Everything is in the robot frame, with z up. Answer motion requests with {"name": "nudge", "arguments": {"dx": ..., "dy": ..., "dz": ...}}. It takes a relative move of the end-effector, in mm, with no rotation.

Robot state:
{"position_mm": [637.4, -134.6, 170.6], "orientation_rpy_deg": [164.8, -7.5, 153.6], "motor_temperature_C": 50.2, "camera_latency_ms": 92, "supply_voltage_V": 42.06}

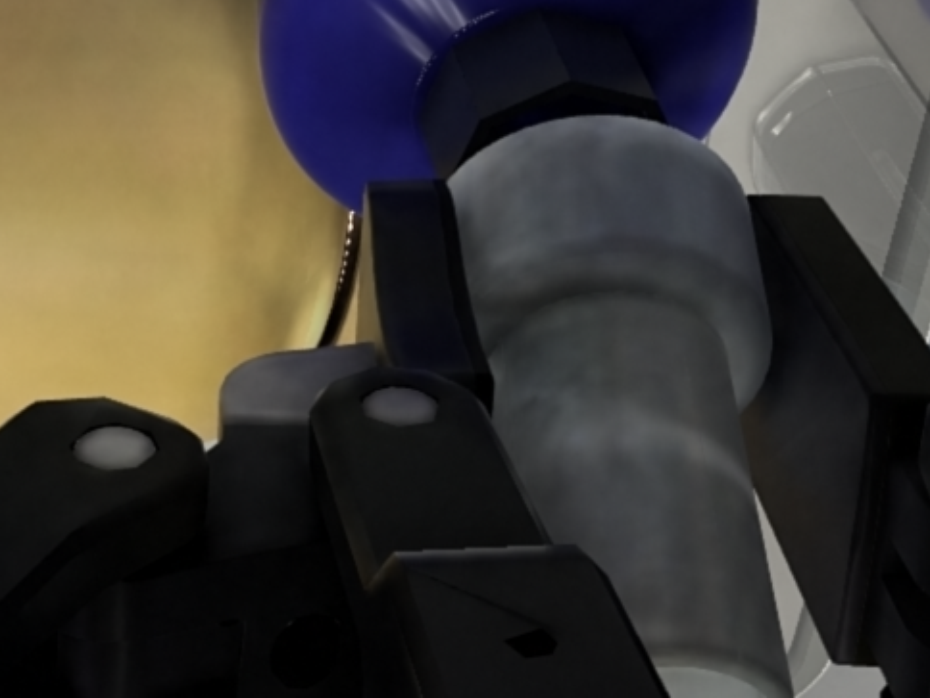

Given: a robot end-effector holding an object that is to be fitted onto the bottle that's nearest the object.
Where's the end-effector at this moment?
[637.4, -134.6, 170.6]
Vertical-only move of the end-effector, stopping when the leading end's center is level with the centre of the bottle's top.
{"name": "nudge", "arguments": {"dx": 0.0, "dy": 0.0, "dz": -9.9}}
